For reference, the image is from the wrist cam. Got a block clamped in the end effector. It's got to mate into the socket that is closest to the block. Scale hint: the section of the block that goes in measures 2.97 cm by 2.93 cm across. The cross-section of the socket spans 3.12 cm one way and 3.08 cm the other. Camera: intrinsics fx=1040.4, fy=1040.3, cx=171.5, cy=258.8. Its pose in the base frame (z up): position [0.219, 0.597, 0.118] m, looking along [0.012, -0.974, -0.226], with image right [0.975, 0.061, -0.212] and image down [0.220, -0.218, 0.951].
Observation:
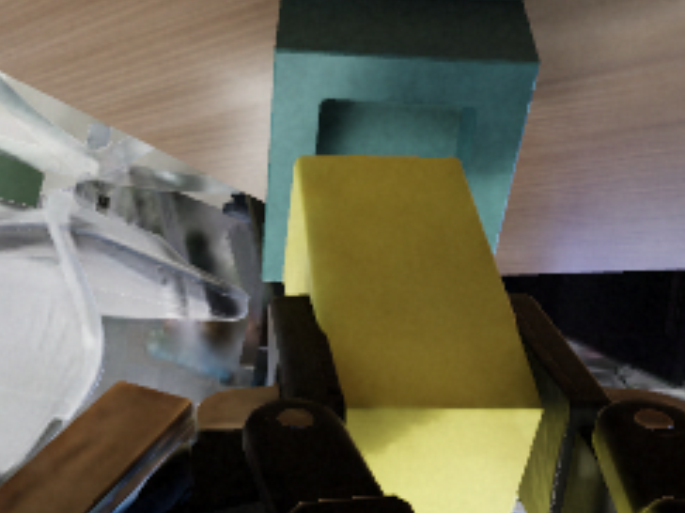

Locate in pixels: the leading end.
[367, 220]

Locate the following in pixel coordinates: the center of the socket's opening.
[389, 168]

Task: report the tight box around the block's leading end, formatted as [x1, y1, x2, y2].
[282, 153, 461, 281]

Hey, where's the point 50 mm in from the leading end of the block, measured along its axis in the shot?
[414, 429]

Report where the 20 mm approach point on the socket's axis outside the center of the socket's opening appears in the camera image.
[392, 227]

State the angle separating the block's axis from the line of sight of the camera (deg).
40°

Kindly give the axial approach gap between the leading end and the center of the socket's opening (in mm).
25 mm

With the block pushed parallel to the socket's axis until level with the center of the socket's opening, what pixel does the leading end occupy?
[366, 146]

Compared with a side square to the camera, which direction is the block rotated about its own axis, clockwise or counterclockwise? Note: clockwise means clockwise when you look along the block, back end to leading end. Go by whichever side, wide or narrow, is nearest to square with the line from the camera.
clockwise

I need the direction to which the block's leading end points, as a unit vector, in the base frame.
[-0.13, -0.60, -0.79]

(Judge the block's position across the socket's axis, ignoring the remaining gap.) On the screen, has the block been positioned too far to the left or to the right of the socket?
It has been positioned too far to the left.

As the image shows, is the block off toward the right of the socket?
No

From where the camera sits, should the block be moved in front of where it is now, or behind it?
behind

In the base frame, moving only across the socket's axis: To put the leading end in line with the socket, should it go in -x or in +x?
+x

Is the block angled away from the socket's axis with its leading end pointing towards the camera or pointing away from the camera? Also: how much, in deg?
towards, 2°

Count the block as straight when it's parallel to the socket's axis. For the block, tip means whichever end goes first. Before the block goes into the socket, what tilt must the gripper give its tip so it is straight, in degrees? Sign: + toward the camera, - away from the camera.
-2°

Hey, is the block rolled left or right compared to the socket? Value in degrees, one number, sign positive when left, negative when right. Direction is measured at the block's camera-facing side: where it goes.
-1

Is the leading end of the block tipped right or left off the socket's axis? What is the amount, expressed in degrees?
left, 7°

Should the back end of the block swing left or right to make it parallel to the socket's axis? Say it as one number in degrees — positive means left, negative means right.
+7

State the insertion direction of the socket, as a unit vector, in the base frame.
[0.00, -0.60, -0.80]

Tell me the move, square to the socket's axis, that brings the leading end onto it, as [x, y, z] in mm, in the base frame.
[6.2, -3.2, 2.4]
